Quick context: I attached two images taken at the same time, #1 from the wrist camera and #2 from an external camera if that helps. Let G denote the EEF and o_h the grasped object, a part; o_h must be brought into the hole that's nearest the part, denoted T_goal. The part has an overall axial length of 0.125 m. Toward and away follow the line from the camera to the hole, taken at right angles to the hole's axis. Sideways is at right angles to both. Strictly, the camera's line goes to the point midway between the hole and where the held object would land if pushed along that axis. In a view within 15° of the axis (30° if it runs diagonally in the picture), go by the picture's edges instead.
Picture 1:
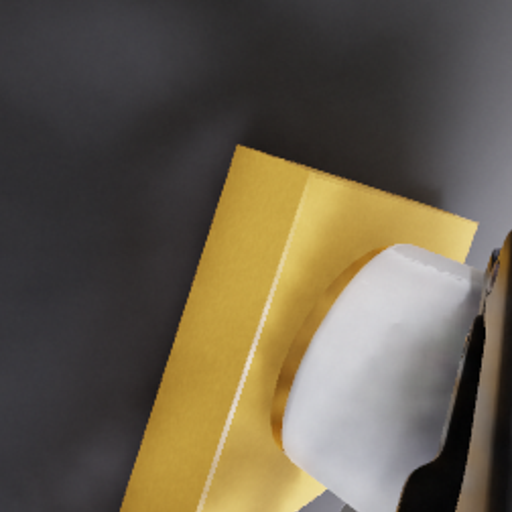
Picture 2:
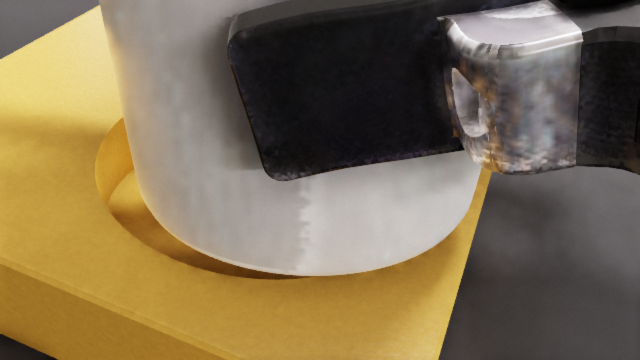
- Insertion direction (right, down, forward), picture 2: [-0.13, 0.77, 0.62]
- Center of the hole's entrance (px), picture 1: (356, 348)

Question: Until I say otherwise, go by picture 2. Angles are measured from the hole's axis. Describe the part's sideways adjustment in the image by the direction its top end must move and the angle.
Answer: Right, 5.6°
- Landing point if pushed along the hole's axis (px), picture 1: (340, 336)

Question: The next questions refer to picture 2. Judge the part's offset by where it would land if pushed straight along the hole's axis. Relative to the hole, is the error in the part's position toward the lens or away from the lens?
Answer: Toward the lens

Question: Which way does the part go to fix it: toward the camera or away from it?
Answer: Away from the camera, 10.1 mm.
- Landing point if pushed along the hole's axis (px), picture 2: (303, 195)
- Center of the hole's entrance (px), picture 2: (262, 163)
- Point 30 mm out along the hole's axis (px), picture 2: (273, 49)
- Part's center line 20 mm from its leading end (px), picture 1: (413, 376)
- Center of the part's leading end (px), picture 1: (356, 345)

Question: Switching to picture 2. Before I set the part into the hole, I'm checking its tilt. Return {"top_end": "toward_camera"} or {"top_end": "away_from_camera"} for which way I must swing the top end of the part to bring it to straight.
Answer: {"top_end": "toward_camera"}

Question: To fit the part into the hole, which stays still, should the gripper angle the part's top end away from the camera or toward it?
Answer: Angle the top end 4.8 degrees toward the camera.
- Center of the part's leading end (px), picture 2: (306, 174)
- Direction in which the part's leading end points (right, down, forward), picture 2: [-0.04, 0.83, 0.56]

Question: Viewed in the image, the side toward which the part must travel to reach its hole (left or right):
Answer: Left

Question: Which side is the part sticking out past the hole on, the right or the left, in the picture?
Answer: right
